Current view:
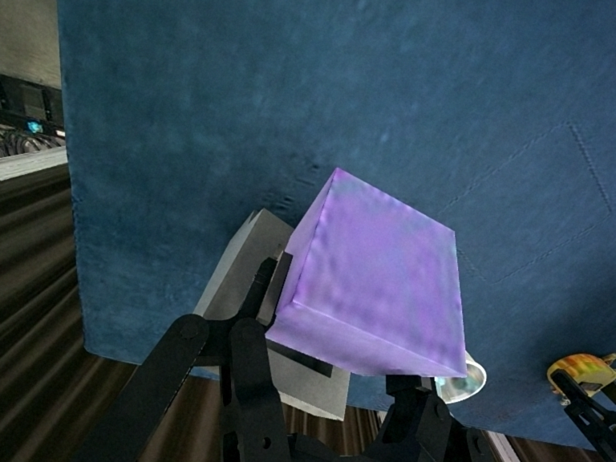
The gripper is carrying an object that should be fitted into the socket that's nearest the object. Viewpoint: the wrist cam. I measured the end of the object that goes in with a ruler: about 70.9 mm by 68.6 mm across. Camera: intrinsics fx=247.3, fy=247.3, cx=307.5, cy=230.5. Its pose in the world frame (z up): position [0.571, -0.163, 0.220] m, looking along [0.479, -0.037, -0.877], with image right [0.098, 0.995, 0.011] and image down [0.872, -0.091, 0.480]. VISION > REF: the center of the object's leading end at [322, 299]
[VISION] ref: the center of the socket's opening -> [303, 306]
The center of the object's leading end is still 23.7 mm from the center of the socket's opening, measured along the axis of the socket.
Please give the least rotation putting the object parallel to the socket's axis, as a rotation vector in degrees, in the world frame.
[-7, 1, -12]

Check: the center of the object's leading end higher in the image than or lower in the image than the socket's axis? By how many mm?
higher, 0.2 mm

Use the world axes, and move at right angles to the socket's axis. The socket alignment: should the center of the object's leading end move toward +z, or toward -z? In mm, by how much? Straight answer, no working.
-z, 0.3 mm

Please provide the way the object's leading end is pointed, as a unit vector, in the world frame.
[0.76, -0.43, -0.49]

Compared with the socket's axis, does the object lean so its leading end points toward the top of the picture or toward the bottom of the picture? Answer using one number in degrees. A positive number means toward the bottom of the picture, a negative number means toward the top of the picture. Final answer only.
5

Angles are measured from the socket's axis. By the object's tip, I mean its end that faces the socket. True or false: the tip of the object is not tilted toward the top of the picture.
True

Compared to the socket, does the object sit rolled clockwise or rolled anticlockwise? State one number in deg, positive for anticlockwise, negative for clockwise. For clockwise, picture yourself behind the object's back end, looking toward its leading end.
1

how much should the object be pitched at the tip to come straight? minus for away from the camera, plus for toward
+13°

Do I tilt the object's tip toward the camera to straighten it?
Yes.
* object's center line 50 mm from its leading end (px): [363, 275]
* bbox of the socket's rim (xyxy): [238, 242, 347, 378]
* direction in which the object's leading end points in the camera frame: [-0.36, 0.47, 0.81]
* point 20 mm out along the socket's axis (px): [319, 300]
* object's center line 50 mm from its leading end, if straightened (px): [382, 278]
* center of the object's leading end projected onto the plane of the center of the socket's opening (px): [302, 306]
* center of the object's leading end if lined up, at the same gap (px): [323, 299]
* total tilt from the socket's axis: 14°
